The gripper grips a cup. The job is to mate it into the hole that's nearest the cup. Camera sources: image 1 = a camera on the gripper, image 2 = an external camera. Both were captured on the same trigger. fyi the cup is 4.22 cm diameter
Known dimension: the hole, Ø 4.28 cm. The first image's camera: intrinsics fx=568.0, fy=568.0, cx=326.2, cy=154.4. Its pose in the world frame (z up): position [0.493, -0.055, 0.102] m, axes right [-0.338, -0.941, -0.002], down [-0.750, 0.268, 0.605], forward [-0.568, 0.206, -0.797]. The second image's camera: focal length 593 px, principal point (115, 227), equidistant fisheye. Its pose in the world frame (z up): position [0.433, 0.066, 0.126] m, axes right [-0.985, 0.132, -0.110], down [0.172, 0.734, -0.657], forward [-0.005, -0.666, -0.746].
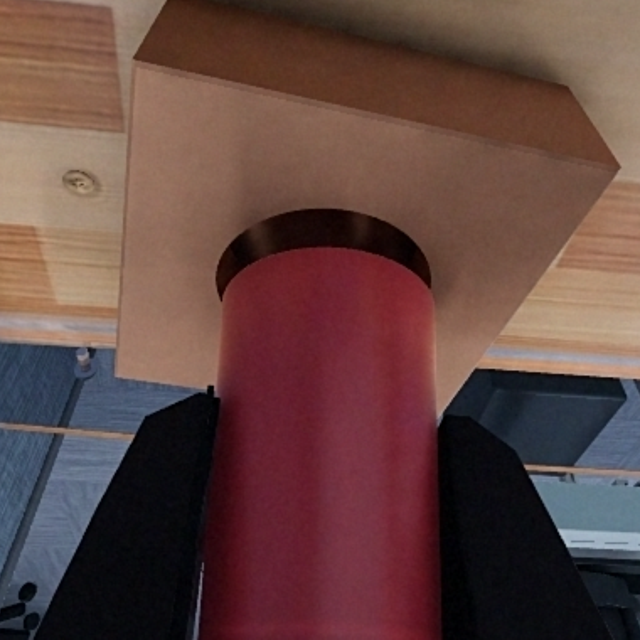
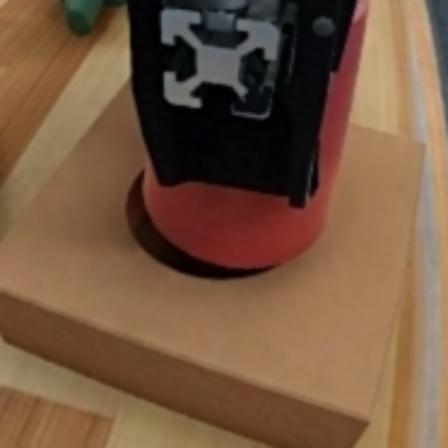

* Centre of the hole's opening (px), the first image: (323, 287)
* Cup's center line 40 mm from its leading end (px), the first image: (322, 549)
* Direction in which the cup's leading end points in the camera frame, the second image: [0.02, 0.63, 0.78]

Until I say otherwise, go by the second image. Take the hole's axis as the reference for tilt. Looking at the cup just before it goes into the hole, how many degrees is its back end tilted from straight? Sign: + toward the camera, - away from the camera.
+2°

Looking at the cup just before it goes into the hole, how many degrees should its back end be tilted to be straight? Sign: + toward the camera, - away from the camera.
-2°
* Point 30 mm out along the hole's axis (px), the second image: (221, 96)
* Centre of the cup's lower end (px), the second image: (237, 192)
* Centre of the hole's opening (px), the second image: (219, 203)

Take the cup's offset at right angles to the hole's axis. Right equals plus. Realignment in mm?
-3.8 mm

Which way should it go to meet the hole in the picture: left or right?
Left
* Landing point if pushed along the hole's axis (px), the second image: (236, 201)
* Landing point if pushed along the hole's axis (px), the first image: (328, 299)
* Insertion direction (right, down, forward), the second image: [0.11, 0.66, 0.75]
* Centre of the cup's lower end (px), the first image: (328, 311)
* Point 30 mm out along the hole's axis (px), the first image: (322, 437)

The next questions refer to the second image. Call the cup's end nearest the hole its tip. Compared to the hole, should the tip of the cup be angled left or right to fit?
Right.

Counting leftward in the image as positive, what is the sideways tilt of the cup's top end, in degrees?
-6°
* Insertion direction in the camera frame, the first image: [0.00, -0.60, 0.80]
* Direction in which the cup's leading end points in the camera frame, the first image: [0.02, -0.68, 0.73]
